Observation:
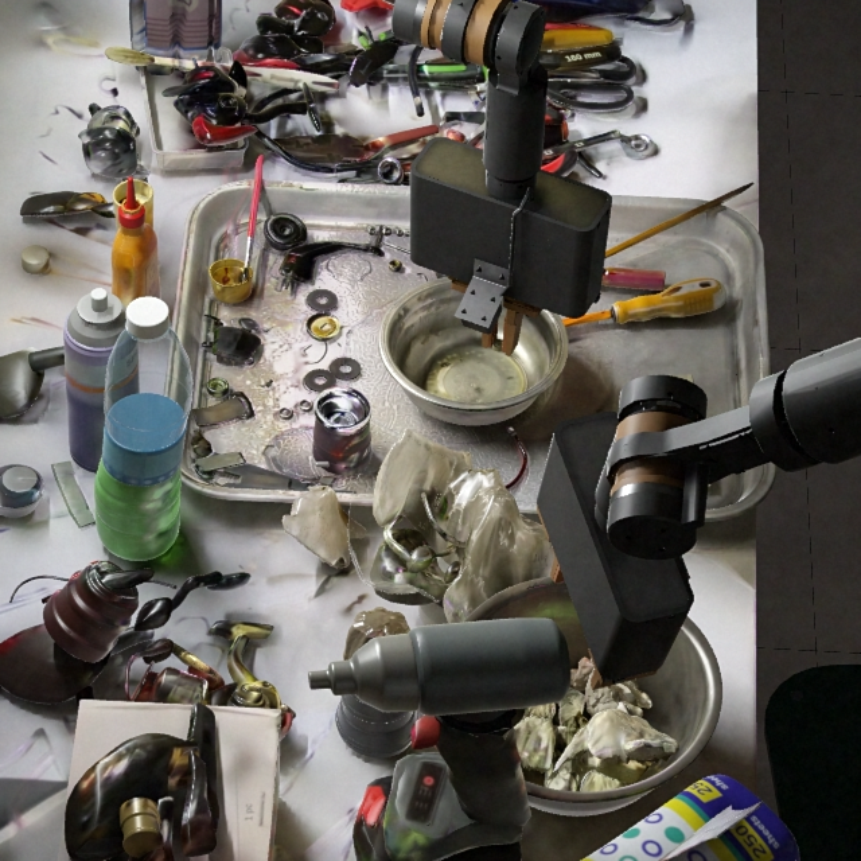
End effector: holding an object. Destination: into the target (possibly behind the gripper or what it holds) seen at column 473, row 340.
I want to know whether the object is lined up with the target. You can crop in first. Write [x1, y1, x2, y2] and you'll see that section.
[300, 150, 660, 510]
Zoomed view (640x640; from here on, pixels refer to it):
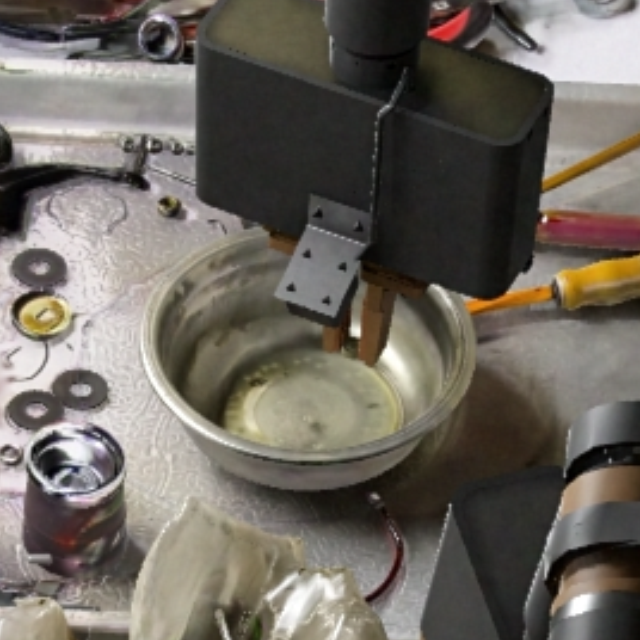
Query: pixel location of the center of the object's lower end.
(353, 351)
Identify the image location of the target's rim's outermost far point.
(316, 230)
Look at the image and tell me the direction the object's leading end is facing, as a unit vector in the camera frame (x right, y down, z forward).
[-0.04, 0.71, 0.70]
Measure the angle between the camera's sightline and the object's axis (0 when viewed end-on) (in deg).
46.7 deg
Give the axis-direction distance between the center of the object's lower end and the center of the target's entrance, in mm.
3.0 mm
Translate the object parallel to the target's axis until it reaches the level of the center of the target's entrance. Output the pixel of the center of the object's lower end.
(352, 356)
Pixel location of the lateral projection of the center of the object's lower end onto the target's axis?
(308, 333)
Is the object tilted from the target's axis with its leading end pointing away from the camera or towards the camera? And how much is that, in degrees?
Hard to tell from this view: somewhere between 10.0 deg towards and 23.0 deg away. I'd look again from closer, or from another side.
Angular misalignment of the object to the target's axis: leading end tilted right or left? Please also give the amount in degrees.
Hard to tell from this view: somewhere between 21.0 deg left and 13.0 deg right. A closer look or another angle would help.
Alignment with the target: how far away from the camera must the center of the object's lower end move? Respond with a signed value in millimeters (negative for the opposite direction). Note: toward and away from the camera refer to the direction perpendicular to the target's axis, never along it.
+8.7
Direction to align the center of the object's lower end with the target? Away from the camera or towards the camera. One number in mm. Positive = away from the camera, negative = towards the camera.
+8.7
